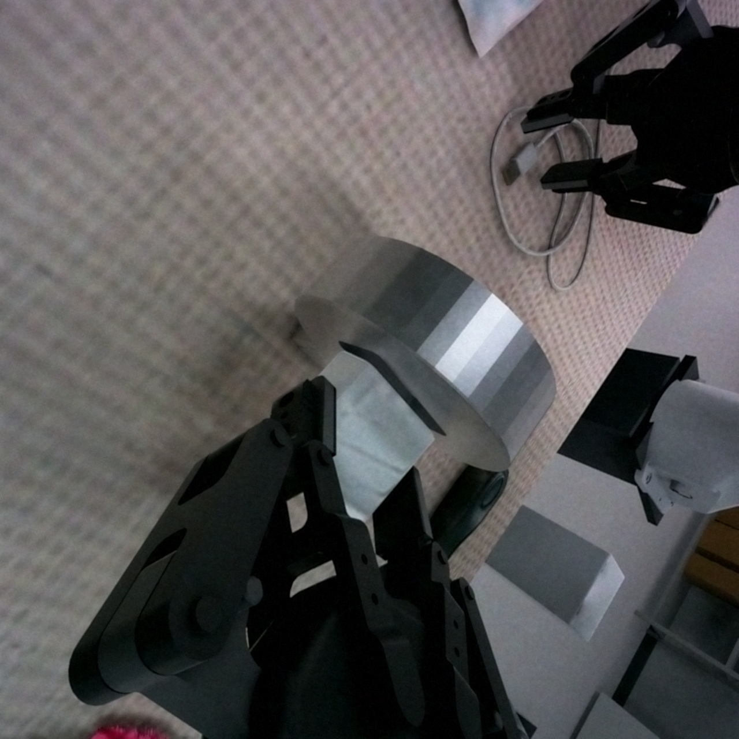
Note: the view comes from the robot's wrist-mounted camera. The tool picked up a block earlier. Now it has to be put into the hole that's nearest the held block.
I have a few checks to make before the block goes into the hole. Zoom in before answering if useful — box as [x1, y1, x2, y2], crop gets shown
[250, 310, 470, 530]
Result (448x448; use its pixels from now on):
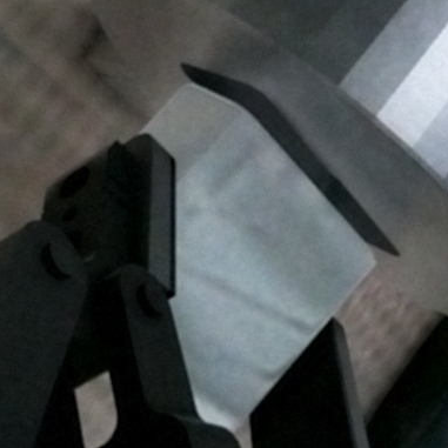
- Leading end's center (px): (285, 170)
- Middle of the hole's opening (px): (291, 162)
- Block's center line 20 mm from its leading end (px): (221, 243)
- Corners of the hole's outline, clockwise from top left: (171, 58), (265, 89), (408, 263), (311, 215)
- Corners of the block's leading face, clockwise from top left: (182, 75), (245, 104), (387, 265), (316, 221)
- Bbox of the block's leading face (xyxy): [182, 75, 387, 265]
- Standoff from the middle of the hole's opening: 2.5 mm
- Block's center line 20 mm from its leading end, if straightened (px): (225, 245)
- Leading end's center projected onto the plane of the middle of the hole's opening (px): (293, 161)
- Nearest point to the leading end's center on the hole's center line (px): (284, 171)
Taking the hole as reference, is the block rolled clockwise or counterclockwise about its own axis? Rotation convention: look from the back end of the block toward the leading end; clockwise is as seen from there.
Counterclockwise
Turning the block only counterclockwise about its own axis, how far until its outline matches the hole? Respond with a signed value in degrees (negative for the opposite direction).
-4
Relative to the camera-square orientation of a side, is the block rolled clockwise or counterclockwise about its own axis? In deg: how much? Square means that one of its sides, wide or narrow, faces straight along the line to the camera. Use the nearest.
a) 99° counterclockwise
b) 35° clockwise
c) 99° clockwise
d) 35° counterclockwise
b
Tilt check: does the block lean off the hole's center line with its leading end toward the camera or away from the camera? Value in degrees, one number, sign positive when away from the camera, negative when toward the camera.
-3
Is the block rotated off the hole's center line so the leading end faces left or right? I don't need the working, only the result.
Right
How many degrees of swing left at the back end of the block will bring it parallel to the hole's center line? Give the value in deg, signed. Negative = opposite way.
-3
